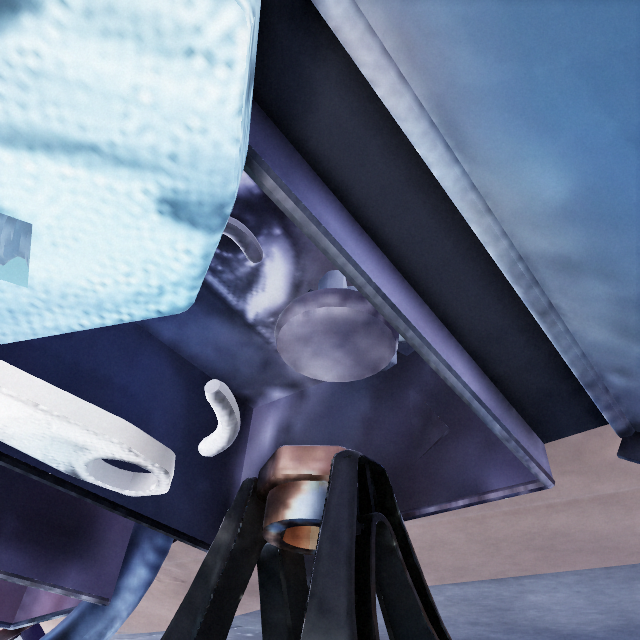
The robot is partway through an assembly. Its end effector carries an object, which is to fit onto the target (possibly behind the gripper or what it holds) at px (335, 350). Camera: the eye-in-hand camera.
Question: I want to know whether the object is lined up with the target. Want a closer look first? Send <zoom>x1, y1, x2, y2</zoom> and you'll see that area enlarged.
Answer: <zoom>160, 280, 520, 640</zoom>
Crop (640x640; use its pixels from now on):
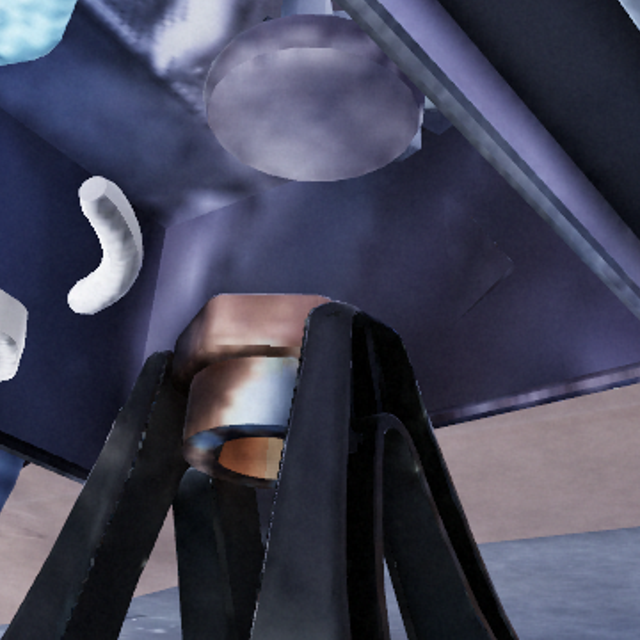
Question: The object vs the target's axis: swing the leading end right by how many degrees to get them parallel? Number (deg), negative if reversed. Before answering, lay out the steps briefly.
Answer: Leading end at [280, 336]
10 mm back along its center line: [274, 410]
If it were straight, that would be at [275, 410]
The difference has a component of 0.9 px left
At about 7.92 px/mm, that's 0.9 / 7.92 = 0.1 mm
Its rear end leans asin(0.1 / 10) = 1° that way, so its leading end points right
So: -1
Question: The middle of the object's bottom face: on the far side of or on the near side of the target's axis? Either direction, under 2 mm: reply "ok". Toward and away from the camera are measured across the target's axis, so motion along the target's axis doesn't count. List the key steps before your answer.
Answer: Leading end at [280, 336], target at [311, 125]
Gap along the axis ≈ 25.9 mm
Pushed straight on, it lands at [291, 178]
Its miss has a component of 54.1 px to the far side
Scale that way ≈ 4.12 px/mm
Offset = 54.1 / 4.12 = 13.1 mm
So: far side
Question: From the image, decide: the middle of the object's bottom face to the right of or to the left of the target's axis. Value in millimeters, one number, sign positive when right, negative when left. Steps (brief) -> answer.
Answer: Leading end at [280, 336], target at [311, 125]
Gap along the axis ≈ 25.9 mm
Pushed straight on, it lands at [291, 178]
Its miss has a component of 17.1 px left
Scale that way ≈ 6.79 px/mm
Offset = 17.1 / 6.79 = 2.5 mm
So: -2.5
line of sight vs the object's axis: 64°
